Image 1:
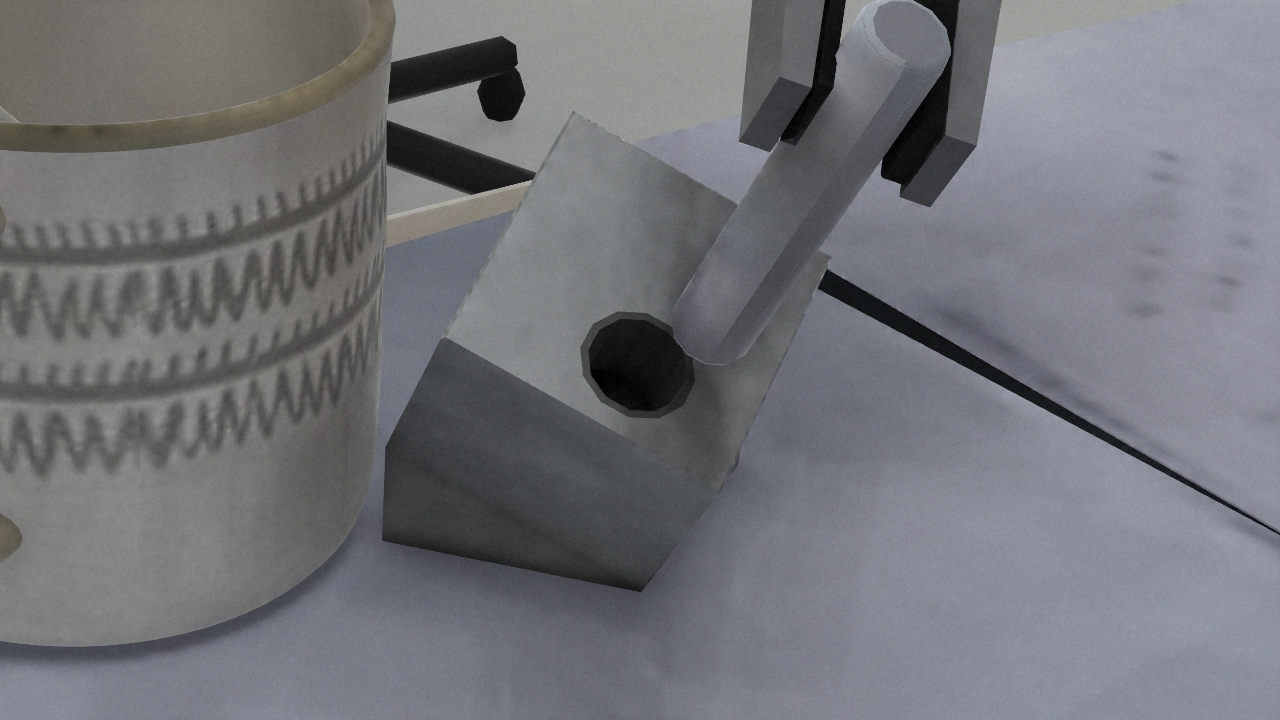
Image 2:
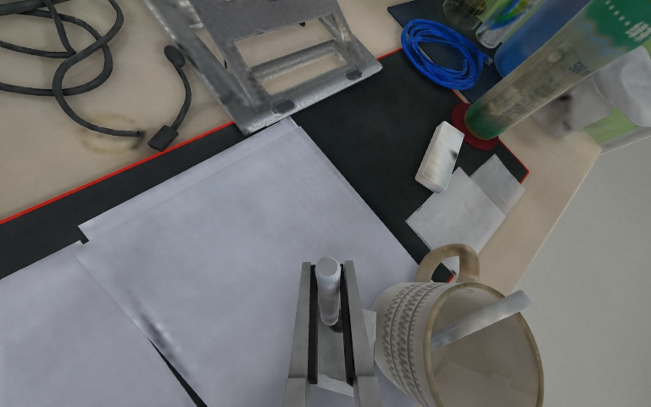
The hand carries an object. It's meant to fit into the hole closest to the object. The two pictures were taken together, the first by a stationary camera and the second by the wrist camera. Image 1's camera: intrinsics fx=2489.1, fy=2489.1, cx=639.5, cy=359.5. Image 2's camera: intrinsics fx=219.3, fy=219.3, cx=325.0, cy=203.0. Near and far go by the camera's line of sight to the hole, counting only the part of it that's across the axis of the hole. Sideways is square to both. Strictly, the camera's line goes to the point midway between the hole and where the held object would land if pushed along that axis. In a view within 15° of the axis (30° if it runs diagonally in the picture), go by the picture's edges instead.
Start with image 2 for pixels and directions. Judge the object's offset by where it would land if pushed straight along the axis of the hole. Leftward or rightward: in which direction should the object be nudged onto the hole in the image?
Rightward
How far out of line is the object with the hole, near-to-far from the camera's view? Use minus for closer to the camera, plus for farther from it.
-2.3 mm
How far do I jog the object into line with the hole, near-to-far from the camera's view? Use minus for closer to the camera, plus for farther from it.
+2.3 mm
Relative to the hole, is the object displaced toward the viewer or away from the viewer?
Toward the viewer
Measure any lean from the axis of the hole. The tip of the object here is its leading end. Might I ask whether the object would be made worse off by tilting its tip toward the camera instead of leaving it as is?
No
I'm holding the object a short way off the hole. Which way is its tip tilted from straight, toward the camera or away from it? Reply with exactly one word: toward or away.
away
